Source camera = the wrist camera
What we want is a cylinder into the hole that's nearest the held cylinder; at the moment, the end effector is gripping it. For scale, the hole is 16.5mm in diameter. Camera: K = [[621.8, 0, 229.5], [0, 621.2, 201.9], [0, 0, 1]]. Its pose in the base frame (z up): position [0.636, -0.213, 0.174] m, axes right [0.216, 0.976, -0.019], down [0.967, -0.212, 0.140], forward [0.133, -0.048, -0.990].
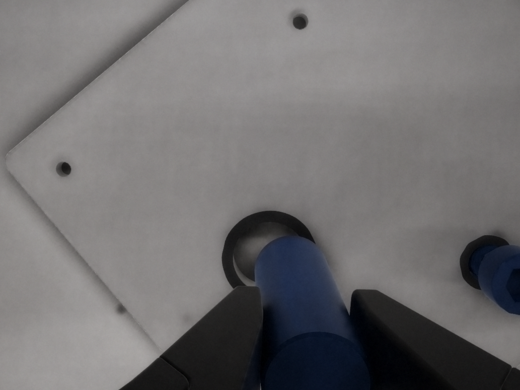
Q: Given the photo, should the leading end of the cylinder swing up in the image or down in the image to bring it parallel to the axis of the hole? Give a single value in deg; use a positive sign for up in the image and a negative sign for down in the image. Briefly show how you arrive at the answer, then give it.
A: Leading end at x=290, y=269
50 mm back along its center line: x=319, y=383
If it were straight, that would be at x=318, y=356
The difference has a component of 27.2 px down in the image
At about 6.69 px/mm, that's 27.2 / 6.69 = 4.1 mm
Its back end leans asin(4.1 / 50) = 5° that way, so its leading end points up in the image
Answer: -5
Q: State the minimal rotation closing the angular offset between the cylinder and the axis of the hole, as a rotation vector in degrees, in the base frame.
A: [-1, -5, 0]
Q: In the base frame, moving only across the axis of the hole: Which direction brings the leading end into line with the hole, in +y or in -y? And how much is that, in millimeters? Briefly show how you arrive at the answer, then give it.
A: Move right ≈ -4.5 mm, along [0.22, 0.98, 0.00]
Move down in the image ≈ -1.6 mm, along [0.98, -0.22, 0.00]
y: -4.5 × 0.98 + -1.6 × -0.22 = -4.1 mm
Answer: 4.1 mm -y
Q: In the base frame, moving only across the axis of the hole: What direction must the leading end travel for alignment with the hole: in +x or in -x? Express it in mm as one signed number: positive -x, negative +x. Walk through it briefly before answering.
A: Move right ≈ -4.5 mm, along [0.22, 0.98, 0.00]
Move down in the image ≈ -1.6 mm, along [0.98, -0.22, 0.00]
x: -4.5 × 0.22 + -1.6 × 0.98 = -2.6 mm
Answer: 2.6
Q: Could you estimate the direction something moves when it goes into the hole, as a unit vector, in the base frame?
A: [0.00, 0.00, -1.00]
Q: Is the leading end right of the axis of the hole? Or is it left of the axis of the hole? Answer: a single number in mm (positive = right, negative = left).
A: 4.5
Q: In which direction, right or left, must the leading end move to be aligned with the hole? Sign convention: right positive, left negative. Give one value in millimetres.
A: -4.5
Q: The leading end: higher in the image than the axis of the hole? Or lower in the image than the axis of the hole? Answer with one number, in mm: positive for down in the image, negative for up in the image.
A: 1.6
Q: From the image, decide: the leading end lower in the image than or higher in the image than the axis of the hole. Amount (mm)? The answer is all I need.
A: 1.6 mm lower
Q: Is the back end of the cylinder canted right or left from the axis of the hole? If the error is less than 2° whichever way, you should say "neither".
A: neither
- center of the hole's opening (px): x=269, y=258
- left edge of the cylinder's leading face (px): x=254, y=269
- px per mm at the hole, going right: 4.4
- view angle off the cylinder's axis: 19°
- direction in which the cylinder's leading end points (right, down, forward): [0.01, -0.22, 0.98]
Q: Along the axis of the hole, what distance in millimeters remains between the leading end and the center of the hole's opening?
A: Can't tell exactly when looking along the axis: probably 0 to 9 mm. A side view would settle it.
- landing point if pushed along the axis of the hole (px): x=289, y=265
